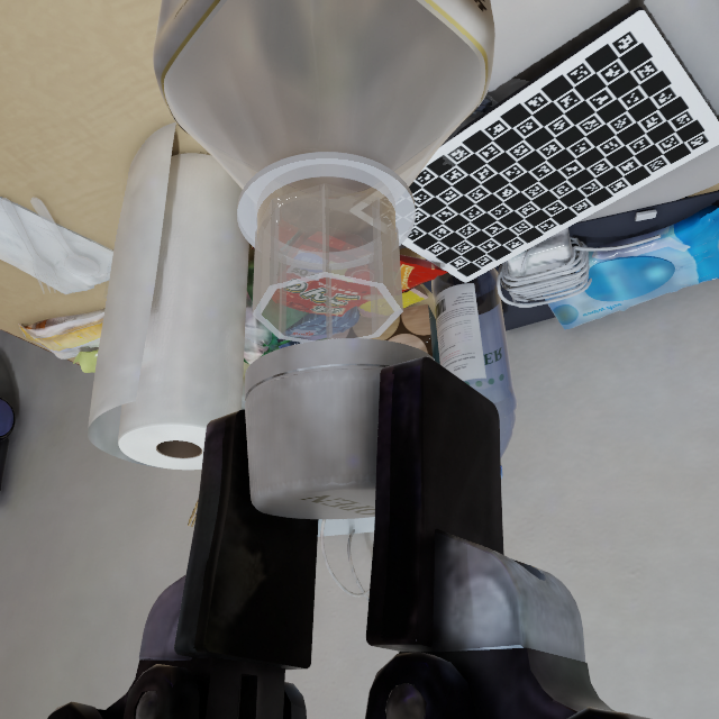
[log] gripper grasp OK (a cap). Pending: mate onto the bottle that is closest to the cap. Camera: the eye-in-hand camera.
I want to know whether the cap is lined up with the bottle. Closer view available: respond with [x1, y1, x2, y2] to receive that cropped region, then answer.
[120, 190, 470, 540]
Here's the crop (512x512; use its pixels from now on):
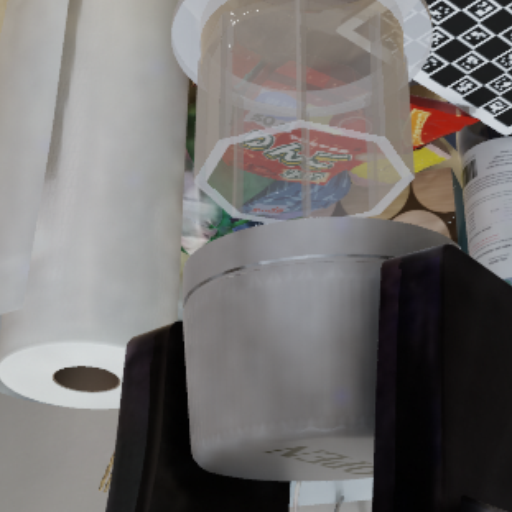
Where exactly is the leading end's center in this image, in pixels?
[324, 269]
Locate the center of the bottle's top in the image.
[304, 179]
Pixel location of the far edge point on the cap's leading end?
[324, 310]
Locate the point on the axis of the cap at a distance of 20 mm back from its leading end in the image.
[332, 450]
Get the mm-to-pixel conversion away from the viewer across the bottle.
4.2
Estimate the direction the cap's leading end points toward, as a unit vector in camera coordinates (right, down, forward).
[-0.05, -0.94, 0.34]
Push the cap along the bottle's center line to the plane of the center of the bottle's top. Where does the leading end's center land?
[322, 169]
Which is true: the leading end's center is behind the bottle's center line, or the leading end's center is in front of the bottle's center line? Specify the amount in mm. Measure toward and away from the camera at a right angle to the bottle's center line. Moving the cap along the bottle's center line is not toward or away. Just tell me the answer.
In front, 2.3 mm
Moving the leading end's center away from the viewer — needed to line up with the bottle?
Yes
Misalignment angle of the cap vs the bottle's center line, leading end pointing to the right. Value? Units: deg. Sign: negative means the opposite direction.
-1
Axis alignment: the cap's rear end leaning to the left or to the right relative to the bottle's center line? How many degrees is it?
Right, 1 degree
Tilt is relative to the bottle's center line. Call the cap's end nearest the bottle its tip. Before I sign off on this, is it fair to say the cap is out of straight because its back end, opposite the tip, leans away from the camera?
Yes
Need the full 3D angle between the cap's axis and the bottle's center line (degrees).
6 degrees
